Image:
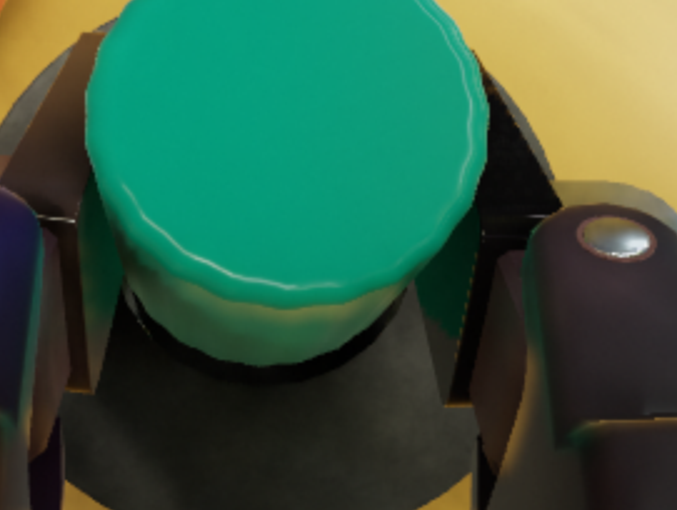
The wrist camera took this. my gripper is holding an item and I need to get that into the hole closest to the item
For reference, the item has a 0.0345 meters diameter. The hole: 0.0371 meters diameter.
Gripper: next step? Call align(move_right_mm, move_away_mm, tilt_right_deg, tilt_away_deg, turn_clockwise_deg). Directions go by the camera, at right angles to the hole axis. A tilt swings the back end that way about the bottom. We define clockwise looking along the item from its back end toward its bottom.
align(0.2, -0.5, -3, 0, 0)
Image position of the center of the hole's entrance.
[264, 239]
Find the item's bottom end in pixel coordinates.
[263, 226]
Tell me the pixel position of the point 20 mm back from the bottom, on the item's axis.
[275, 172]
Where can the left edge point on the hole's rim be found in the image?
[114, 234]
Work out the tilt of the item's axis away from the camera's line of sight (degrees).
15.8°
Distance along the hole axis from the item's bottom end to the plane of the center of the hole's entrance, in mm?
4.5 mm
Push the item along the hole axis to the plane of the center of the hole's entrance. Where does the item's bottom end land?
[263, 235]
